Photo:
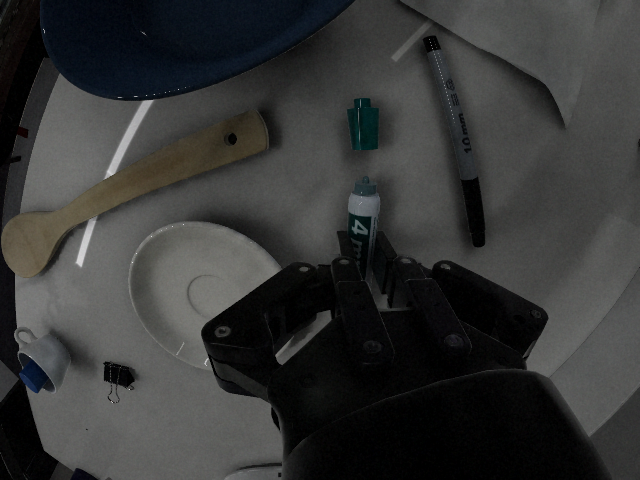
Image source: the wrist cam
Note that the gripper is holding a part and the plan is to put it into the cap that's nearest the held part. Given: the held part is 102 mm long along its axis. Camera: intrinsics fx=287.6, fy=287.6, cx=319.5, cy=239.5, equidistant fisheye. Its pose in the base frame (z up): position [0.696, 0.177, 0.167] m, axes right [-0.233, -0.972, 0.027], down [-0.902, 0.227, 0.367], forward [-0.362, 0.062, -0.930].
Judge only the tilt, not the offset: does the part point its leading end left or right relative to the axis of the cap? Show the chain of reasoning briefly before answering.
Leading end at [366, 176]
50 mm back along its center line: [359, 258]
If it were straight, that would be at [368, 260]
The difference has a component of 8.5 px left
At about 1.68 px/mm, that's 8.5 / 1.68 = 5.1 mm
Its tail end leans asin(5.1 / 50) = 6° that way, so its leading end points right
Answer: right
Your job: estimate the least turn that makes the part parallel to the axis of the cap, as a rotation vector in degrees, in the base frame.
[0, 3, 5]
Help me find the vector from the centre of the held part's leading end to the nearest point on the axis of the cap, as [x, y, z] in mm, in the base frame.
[-0.2, -1.3, -6.9]
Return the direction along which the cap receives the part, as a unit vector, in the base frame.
[0.99, -0.16, 0.00]
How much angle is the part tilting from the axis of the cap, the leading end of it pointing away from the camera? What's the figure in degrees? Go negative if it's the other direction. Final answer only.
-2
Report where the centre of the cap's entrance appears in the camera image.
[365, 149]
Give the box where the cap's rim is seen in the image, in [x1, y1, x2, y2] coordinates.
[353, 148, 377, 150]
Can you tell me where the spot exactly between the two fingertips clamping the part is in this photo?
[358, 245]
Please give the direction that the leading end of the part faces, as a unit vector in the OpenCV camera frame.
[0.02, -0.91, -0.42]
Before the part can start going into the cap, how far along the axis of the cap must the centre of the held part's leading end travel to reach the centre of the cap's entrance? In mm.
14.0 mm
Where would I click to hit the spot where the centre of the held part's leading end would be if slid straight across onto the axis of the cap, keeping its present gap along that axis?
[366, 173]
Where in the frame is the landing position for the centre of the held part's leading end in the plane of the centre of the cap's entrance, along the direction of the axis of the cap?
[365, 150]
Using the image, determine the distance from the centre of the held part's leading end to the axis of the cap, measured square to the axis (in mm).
7.0 mm
